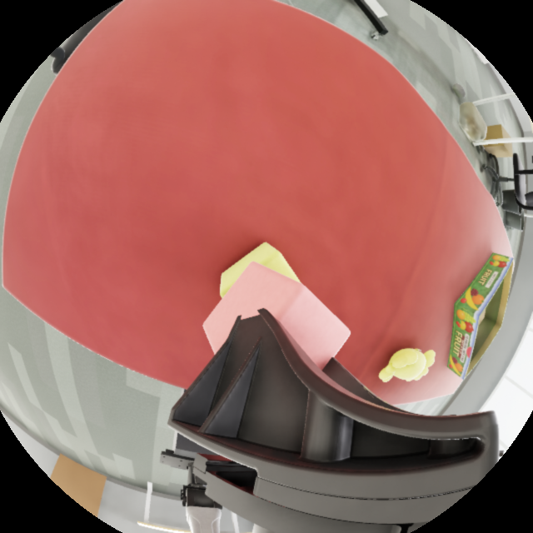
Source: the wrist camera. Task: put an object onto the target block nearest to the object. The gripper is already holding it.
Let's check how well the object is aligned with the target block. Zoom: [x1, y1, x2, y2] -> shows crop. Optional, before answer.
[140, 210, 330, 400]
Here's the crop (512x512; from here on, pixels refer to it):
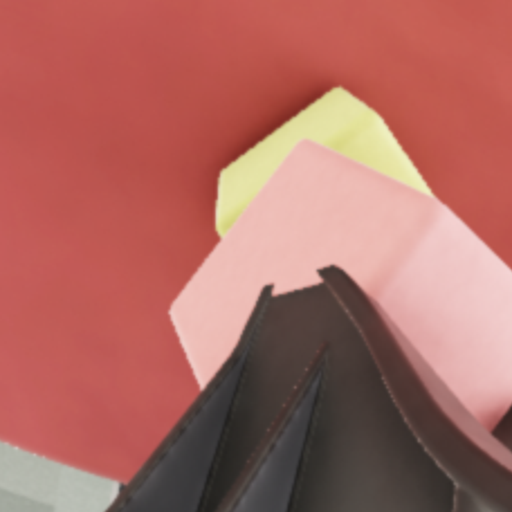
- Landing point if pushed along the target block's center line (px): [305, 260]
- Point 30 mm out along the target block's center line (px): [373, 289]
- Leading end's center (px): [311, 278]
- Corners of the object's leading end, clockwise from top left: [300, 134], [432, 248], [320, 392], [166, 308]
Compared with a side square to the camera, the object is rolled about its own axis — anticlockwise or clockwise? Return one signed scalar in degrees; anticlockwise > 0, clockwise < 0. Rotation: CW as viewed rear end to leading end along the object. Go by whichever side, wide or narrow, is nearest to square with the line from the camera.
9
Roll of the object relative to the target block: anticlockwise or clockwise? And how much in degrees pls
Anticlockwise, 12°
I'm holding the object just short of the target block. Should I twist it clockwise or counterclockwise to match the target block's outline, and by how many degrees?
Clockwise, 12 degrees.
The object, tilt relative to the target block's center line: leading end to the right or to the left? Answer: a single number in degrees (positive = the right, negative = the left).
-16
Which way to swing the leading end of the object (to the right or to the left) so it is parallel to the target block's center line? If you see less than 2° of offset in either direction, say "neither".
Right
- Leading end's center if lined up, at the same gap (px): [359, 261]
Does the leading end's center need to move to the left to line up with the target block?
No
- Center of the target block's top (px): [351, 244]
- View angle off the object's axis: 34°
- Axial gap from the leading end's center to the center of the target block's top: 12.3 mm
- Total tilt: 16°
